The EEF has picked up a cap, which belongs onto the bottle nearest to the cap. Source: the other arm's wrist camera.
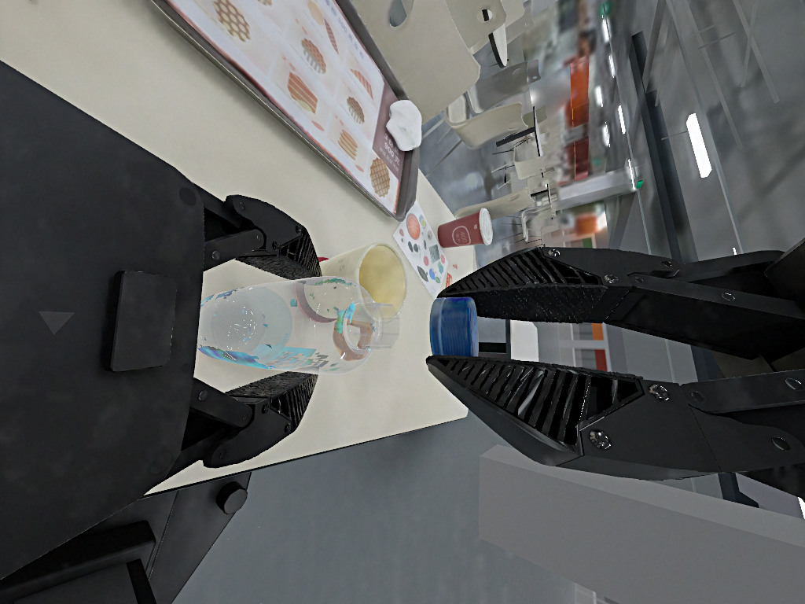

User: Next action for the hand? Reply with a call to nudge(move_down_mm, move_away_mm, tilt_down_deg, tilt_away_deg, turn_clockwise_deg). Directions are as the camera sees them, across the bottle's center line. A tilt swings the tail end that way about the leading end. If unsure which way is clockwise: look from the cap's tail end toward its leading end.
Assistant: nudge(-2.4, -3.2, 2, -13, 0)
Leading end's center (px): (438, 331)
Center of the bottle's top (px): (386, 325)
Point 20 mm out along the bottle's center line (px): (418, 326)
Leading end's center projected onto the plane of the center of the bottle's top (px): (390, 330)
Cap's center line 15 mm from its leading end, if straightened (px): (469, 331)
